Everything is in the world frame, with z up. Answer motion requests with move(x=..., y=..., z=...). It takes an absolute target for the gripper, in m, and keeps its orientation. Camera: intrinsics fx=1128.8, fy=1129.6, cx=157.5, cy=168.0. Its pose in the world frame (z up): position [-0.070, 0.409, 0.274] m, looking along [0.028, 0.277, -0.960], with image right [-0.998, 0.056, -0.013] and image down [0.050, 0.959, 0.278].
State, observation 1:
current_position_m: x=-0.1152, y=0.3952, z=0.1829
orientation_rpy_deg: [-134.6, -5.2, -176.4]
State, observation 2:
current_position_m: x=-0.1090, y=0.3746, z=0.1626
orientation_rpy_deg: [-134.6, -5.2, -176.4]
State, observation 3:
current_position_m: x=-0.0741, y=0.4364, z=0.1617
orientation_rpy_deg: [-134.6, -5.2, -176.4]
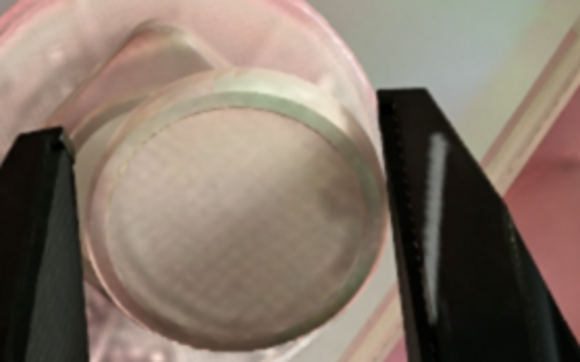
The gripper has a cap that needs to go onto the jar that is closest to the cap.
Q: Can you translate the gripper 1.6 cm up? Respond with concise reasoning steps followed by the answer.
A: Now at x=-0.0741, y=0.4364, z=0.1617
Move by x=0.0000, y=0.0000, z=0.0160
x: -0.0741 + 0.0000 = -0.0741
y: 0.4364 + 0.0000 = 0.4364
z: 0.1617 + 0.0160 = 0.1777
=> move(x=-0.0741, y=0.4364, z=0.1777)
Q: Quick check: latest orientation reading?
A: [-134.6, -5.2, -176.4]
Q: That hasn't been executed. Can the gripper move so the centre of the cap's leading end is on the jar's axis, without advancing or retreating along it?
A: move(x=-0.0660, y=0.4381, z=0.1617)
